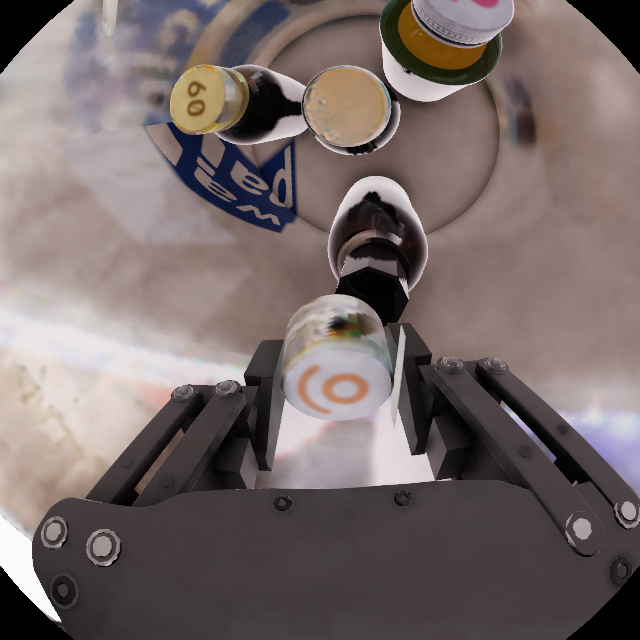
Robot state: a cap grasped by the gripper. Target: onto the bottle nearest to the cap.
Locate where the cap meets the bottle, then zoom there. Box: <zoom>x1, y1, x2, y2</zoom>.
<zoom>210, 200, 440, 430</zoom>
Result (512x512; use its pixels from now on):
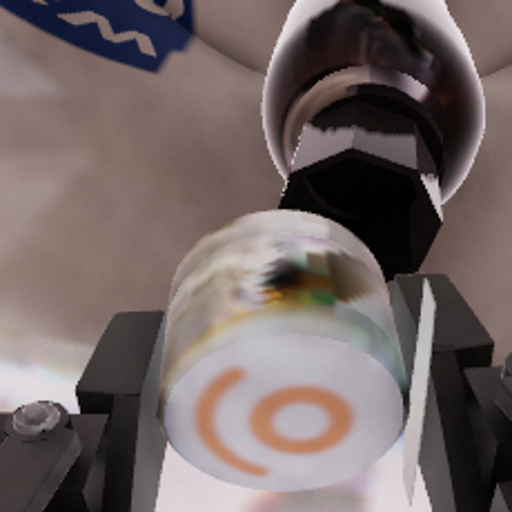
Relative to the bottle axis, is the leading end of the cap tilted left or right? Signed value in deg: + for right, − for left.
-10
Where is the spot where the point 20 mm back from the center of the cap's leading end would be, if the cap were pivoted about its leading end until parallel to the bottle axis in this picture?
(251, 422)
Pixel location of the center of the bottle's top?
(356, 224)
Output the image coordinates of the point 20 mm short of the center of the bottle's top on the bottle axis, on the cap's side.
(347, 311)
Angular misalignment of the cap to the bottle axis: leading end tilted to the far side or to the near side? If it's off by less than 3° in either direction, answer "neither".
far side
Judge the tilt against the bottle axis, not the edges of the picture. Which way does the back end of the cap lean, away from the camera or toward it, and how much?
Toward the camera, 5 degrees.
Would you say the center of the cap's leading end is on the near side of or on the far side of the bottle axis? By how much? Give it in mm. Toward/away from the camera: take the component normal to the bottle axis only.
far side, 5.7 mm
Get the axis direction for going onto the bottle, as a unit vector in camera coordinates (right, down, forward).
[0.20, -0.62, 0.76]
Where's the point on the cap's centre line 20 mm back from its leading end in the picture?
(284, 416)
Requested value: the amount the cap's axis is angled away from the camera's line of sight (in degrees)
39°
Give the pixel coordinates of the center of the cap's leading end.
(279, 309)
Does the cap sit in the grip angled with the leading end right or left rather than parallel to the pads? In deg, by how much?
0°
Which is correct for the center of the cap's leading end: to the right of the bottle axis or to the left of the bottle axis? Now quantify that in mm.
left, 9.0 mm
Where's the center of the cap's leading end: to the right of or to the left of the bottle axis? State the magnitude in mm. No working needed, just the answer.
left, 9.0 mm
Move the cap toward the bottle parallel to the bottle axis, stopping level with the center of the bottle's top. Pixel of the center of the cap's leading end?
(295, 243)
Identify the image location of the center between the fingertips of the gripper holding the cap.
(280, 349)
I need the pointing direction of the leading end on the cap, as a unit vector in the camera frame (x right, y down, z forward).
[0.02, -0.57, 0.82]
